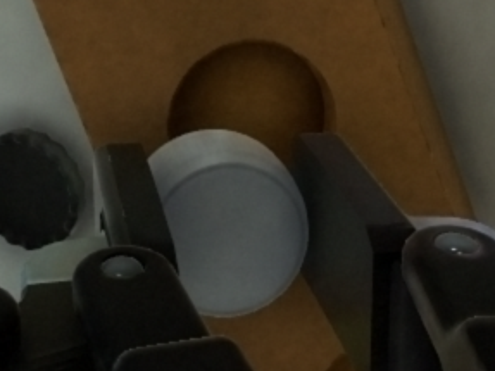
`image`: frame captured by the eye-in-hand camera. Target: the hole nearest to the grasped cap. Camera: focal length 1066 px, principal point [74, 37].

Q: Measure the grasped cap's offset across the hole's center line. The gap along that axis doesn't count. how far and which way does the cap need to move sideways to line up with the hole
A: 9.9 mm right
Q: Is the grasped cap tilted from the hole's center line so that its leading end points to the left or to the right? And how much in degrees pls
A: Left, 2°
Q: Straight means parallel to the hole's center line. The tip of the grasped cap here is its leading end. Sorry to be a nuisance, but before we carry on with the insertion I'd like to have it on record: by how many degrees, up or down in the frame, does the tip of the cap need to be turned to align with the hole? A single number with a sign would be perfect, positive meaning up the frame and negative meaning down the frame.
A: -3°
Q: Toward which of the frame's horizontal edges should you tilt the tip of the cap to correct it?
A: Toward the bottom edge
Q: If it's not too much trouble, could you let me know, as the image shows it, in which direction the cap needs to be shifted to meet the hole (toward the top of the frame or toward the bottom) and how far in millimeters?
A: Toward the top of the frame, 11.6 mm
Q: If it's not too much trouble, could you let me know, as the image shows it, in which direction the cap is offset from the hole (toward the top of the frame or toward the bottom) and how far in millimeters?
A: Toward the bottom of the frame, 11.6 mm
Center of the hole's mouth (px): [252, 124]
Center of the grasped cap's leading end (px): [210, 212]
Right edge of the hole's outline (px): [336, 123]
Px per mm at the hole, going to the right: 5.6
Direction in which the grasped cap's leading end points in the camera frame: [-0.07, -0.16, 0.98]
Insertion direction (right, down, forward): [-0.04, -0.11, 0.99]
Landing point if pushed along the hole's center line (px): [196, 189]
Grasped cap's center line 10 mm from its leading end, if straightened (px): [221, 230]
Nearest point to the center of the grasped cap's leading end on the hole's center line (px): [272, 142]
